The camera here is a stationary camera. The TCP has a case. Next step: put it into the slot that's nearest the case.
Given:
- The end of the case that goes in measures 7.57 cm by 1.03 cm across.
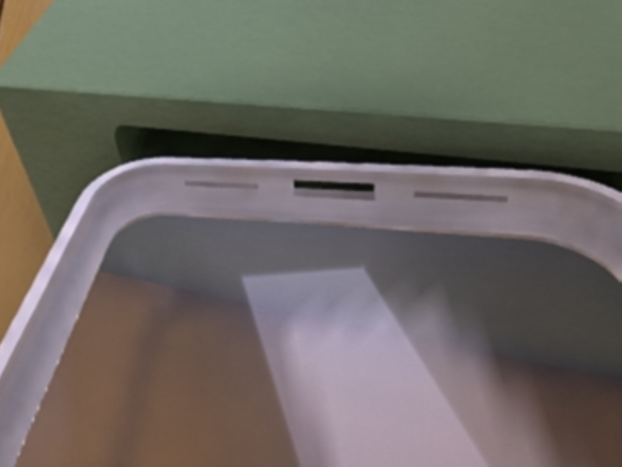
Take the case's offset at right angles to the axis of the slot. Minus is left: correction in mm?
1 mm
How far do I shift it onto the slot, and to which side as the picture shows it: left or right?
1 mm to the right
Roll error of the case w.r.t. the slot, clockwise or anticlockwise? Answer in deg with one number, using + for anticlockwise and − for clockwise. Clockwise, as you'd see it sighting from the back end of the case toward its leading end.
0
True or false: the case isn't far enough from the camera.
True
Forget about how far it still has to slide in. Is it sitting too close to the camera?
Yes
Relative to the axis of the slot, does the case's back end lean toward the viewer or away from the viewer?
Toward
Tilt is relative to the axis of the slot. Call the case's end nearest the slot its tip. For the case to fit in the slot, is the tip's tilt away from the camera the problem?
Yes
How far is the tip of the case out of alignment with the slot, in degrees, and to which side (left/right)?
5 degrees, left
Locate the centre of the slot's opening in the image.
(338, 176)
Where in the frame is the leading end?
(332, 181)
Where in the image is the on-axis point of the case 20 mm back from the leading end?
(332, 277)
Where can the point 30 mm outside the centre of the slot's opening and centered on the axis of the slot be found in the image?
(314, 341)
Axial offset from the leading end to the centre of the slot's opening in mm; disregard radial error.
6 mm
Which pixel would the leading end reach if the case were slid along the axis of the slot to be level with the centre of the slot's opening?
(336, 154)
